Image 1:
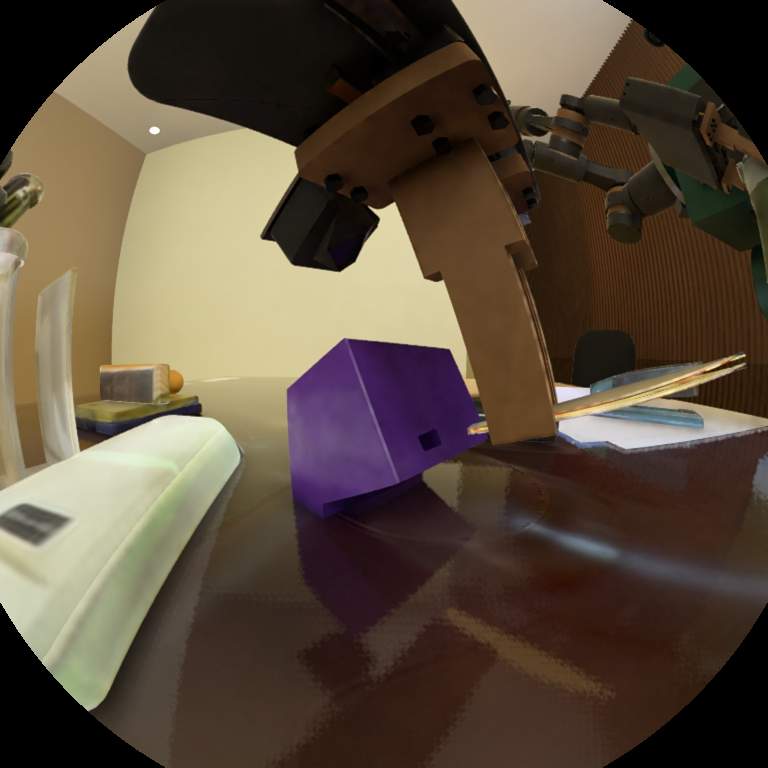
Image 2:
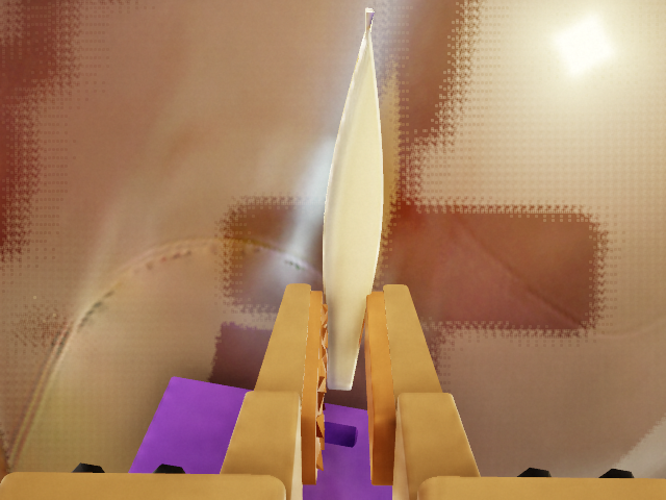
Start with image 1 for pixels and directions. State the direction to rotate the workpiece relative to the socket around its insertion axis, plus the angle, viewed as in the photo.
clockwise, 9°
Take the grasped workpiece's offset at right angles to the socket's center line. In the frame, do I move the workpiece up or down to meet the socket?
up
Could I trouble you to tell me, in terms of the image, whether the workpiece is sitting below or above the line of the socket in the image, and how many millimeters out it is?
Below, 1.6 mm
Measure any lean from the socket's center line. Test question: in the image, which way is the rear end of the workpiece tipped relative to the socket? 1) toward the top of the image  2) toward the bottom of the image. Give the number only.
2
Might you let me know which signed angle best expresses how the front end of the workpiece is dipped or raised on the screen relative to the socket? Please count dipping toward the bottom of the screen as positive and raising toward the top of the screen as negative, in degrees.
-12°
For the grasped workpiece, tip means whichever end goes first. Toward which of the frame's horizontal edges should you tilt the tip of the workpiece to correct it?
Toward the bottom edge
